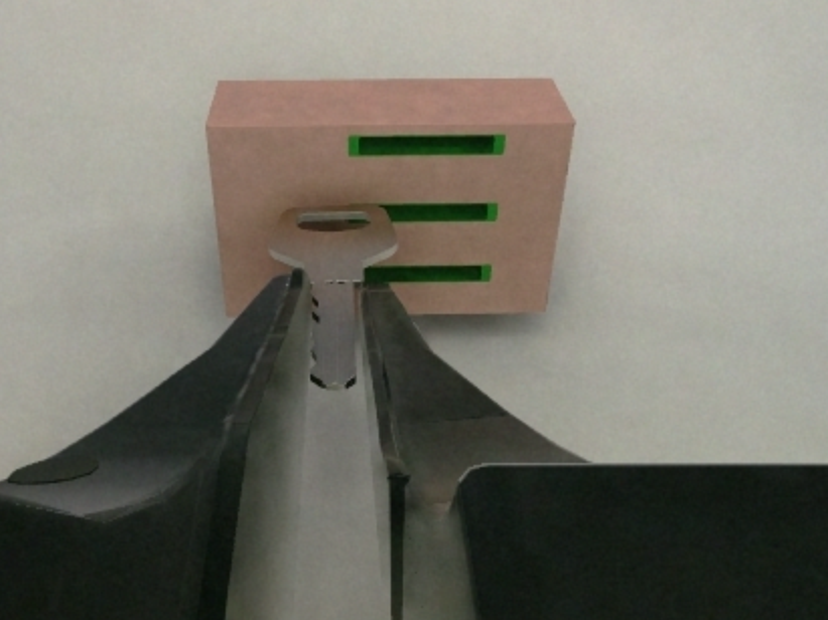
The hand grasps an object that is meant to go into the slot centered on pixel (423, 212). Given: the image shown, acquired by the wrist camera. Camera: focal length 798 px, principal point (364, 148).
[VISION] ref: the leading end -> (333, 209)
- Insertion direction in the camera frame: [-0.03, -0.50, 0.86]
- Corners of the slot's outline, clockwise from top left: (358, 205), (488, 203), (486, 220), (358, 221)
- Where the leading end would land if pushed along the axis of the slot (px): (333, 201)
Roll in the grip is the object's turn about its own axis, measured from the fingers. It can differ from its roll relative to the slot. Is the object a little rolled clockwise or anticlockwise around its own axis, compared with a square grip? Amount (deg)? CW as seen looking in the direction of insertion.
1 degree clockwise
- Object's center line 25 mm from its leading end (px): (333, 284)
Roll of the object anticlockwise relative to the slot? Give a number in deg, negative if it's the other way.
1
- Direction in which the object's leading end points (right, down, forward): [-0.03, -0.48, 0.88]
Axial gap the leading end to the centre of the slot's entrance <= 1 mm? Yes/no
No
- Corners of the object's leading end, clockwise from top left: (284, 206), (383, 203), (383, 211), (284, 214)
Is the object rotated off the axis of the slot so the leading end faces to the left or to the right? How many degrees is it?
0 degrees
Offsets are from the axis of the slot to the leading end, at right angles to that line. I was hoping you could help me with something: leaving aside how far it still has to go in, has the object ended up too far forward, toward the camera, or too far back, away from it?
forward
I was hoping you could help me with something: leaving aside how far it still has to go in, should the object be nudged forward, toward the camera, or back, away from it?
back
